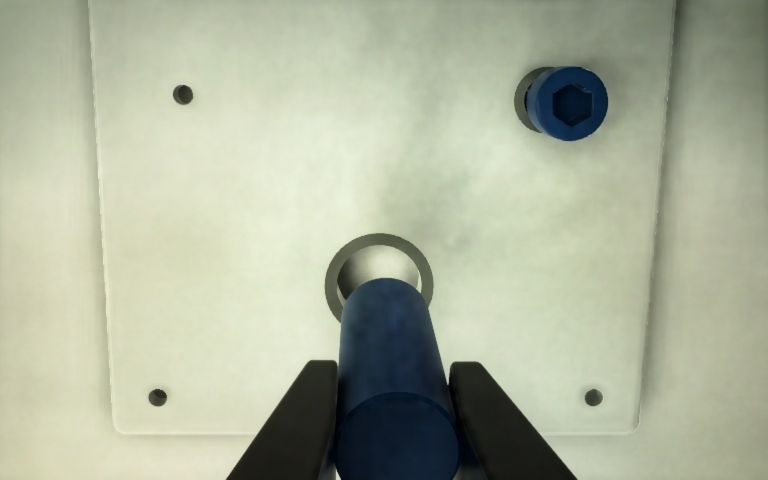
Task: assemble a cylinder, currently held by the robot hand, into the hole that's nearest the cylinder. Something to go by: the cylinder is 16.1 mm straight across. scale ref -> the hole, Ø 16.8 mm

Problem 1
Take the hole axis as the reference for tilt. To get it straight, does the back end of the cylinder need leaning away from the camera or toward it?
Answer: Toward the camera

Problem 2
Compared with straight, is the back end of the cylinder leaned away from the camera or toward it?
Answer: Away from the camera

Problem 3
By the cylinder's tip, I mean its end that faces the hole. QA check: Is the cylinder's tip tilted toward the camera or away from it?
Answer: The tip is tilted 1.9° toward the camera.

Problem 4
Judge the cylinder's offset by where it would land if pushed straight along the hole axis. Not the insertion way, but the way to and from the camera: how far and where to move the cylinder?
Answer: 1.7 mm closer to the camera
